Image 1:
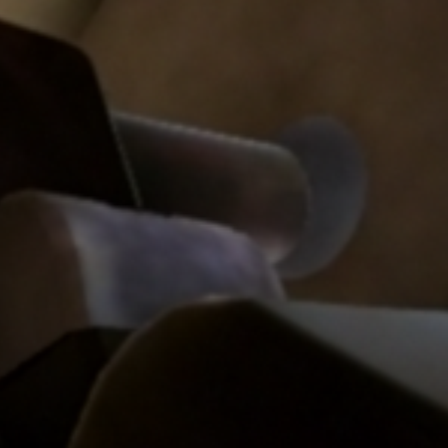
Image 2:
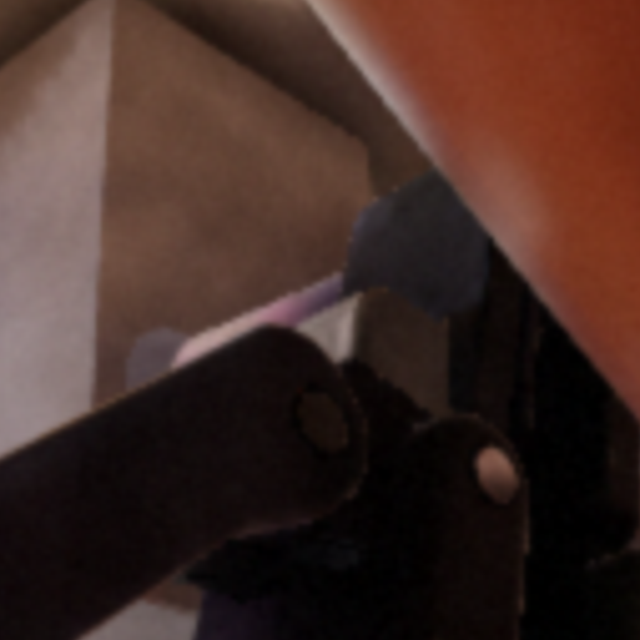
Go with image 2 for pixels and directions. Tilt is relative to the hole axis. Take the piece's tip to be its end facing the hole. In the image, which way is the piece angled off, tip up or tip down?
Tip up

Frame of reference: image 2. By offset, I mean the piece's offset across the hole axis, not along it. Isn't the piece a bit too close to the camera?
Yes

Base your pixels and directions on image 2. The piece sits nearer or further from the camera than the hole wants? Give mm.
Nearer, 2.3 mm.

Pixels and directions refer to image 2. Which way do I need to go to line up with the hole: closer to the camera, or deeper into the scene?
Deeper into the scene.

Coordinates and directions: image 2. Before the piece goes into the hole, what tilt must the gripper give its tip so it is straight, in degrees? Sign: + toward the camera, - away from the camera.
+6.0°
